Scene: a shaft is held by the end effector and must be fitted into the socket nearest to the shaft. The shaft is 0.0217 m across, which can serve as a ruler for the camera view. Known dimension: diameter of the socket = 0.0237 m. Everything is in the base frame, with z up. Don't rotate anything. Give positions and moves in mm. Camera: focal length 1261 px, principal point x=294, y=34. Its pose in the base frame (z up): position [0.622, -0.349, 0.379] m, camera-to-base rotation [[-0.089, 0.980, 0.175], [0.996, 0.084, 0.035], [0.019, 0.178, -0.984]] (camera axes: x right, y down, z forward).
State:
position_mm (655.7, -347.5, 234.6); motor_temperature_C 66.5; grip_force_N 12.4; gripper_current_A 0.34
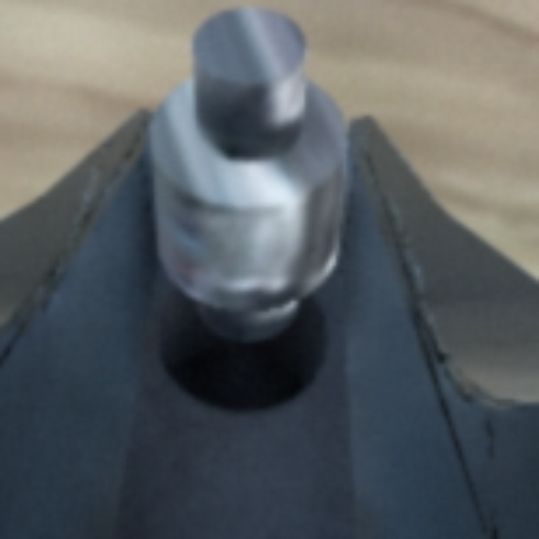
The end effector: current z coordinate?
234.6 mm

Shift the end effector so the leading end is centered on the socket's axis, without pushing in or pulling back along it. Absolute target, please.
(653.1, -347.7, 230.6)

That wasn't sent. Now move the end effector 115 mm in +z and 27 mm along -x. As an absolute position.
(628.7, -347.5, 349.6)
